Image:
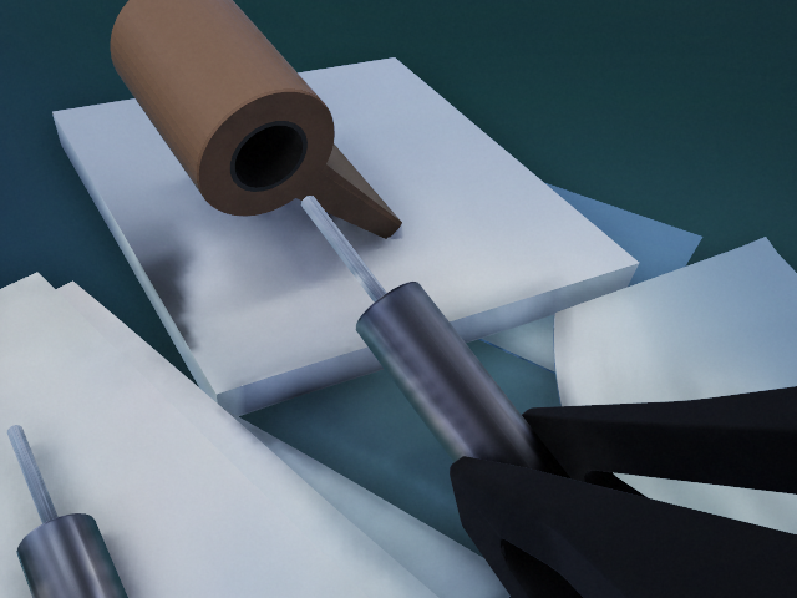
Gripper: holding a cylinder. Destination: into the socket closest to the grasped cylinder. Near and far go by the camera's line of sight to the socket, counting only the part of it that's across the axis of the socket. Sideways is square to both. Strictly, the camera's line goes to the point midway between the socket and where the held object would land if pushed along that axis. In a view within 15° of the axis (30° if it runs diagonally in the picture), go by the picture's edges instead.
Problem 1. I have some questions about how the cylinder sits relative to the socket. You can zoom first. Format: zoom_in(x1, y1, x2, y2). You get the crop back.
zoom_in(130, 0, 570, 440)
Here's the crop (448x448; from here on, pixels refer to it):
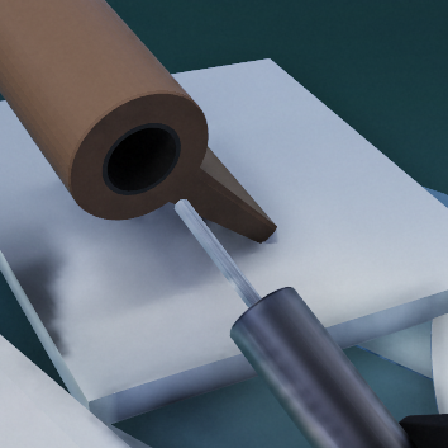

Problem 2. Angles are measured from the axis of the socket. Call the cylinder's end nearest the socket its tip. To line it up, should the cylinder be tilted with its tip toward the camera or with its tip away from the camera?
Tilt it 14° with its tip away from the camera.

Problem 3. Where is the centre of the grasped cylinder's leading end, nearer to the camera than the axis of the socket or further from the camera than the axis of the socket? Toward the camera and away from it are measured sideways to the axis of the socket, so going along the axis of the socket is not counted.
Nearer

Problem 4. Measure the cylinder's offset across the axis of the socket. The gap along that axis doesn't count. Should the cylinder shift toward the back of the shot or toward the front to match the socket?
Toward the back
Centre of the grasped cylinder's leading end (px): [179, 203]
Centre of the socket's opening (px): [142, 160]
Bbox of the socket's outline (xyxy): [107, 127, 176, 191]
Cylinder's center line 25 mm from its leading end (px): [256, 304]
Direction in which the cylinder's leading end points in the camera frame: [-0.59, -0.77, 0.26]
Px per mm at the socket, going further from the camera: 3.3
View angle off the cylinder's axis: 66°
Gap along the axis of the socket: 21.5 mm
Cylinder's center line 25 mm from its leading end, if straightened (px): [249, 292]
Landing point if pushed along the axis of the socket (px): [127, 137]
